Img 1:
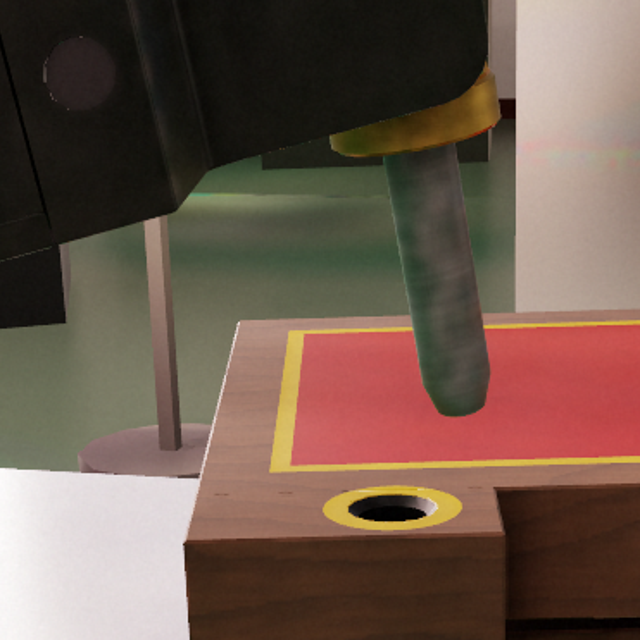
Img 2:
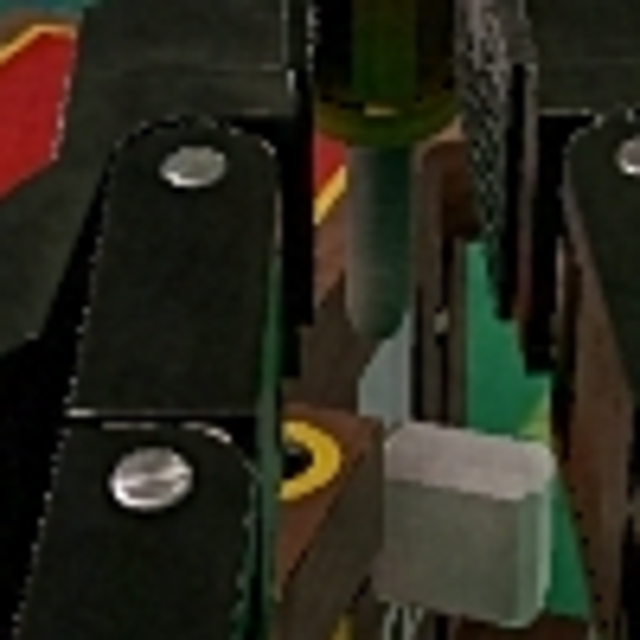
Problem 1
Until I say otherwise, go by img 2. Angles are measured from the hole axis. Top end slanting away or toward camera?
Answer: toward
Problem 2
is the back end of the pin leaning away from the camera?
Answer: no
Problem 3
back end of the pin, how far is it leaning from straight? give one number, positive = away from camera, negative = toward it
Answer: -9°
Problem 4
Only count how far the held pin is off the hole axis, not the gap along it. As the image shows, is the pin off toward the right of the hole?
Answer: Yes
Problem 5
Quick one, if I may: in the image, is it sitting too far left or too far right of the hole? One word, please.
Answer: right
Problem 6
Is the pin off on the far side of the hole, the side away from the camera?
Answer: Yes
